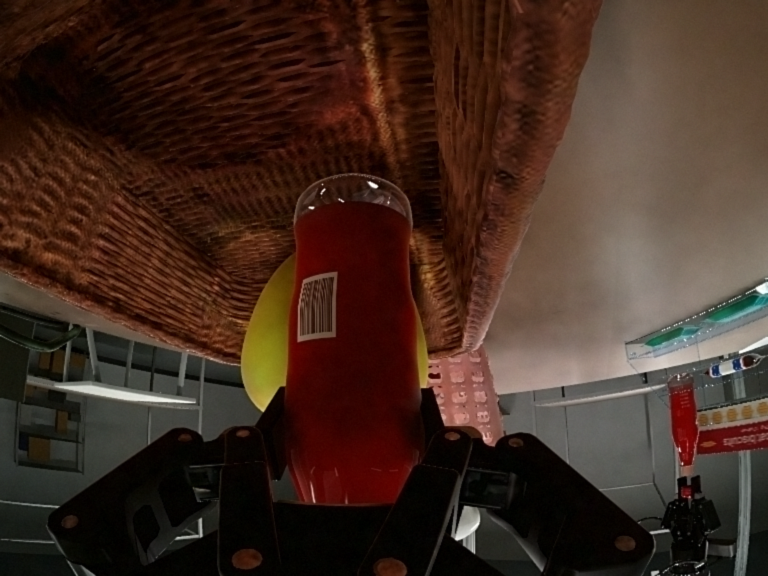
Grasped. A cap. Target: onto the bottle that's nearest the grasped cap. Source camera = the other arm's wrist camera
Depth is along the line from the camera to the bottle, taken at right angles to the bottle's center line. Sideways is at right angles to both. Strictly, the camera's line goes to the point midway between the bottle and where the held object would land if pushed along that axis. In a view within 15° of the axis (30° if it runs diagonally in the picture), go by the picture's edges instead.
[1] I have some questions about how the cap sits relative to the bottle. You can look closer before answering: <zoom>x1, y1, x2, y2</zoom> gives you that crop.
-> <zoom>630, 430, 730, 530</zoom>
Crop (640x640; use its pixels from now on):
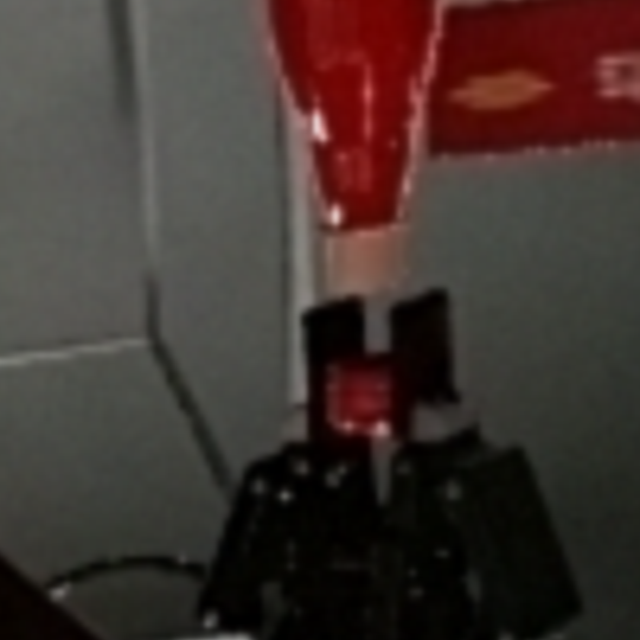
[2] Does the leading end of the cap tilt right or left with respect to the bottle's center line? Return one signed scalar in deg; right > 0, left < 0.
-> 0
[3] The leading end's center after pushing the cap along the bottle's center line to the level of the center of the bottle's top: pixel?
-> (375, 282)
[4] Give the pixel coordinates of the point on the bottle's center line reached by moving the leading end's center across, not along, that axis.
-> (367, 364)
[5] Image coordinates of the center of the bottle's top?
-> (366, 286)
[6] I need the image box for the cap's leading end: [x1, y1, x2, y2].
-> [330, 350, 422, 370]
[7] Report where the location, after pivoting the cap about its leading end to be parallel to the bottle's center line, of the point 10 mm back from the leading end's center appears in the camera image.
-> (377, 393)
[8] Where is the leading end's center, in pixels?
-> (376, 360)
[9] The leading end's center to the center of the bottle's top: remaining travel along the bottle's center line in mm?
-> 23.0 mm
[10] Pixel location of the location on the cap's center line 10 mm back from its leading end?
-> (376, 394)
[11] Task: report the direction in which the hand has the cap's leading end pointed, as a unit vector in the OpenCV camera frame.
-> [0.02, -0.92, 0.38]
